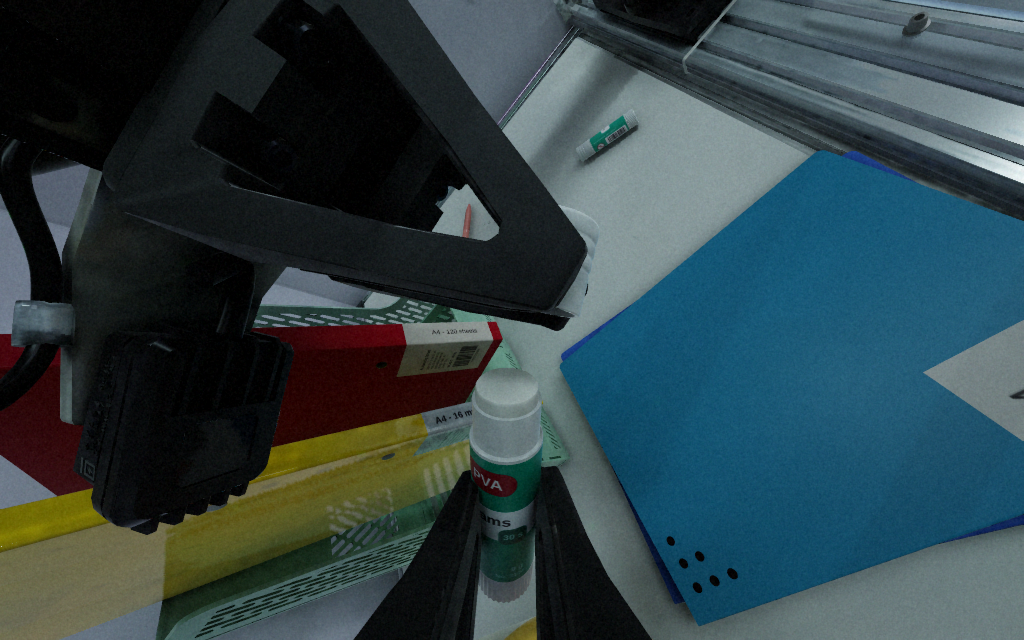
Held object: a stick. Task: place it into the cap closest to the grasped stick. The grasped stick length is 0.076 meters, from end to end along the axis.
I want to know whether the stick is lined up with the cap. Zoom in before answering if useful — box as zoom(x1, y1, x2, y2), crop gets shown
zoom(160, 130, 670, 640)
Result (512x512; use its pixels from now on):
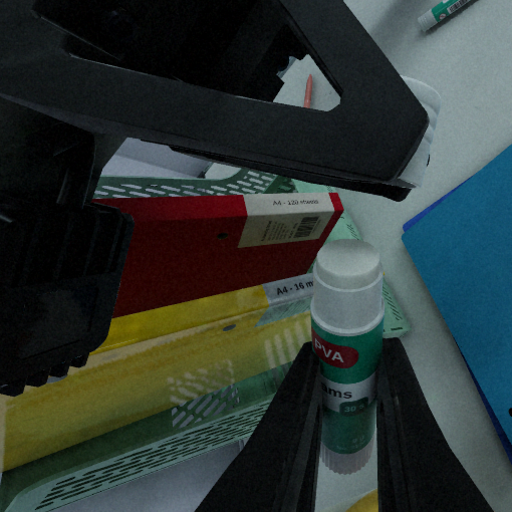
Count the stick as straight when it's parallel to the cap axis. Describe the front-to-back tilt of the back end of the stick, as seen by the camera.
Leaning away from the camera
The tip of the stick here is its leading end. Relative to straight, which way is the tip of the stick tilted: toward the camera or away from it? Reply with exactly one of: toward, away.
toward
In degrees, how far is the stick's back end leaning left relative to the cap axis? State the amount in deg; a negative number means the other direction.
-10
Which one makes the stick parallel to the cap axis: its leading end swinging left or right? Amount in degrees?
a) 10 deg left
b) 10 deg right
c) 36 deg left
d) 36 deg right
b
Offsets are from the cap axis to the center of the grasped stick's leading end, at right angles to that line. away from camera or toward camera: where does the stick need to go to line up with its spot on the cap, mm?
toward camera, 7 mm
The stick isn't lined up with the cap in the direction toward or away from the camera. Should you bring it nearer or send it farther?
Nearer
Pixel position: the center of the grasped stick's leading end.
[348, 254]
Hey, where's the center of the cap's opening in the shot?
[377, 177]
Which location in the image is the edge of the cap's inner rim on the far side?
[375, 181]
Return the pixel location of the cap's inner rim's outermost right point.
[416, 187]
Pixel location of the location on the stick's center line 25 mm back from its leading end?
[347, 330]
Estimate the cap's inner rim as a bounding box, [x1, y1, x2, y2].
[338, 167, 416, 187]
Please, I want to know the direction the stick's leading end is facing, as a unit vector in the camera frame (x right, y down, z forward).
[0.02, -0.92, -0.40]
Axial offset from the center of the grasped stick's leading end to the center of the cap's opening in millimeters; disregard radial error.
19 mm
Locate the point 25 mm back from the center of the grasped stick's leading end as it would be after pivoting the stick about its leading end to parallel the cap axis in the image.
[323, 357]
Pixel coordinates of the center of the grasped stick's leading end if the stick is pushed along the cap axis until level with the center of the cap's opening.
[367, 178]
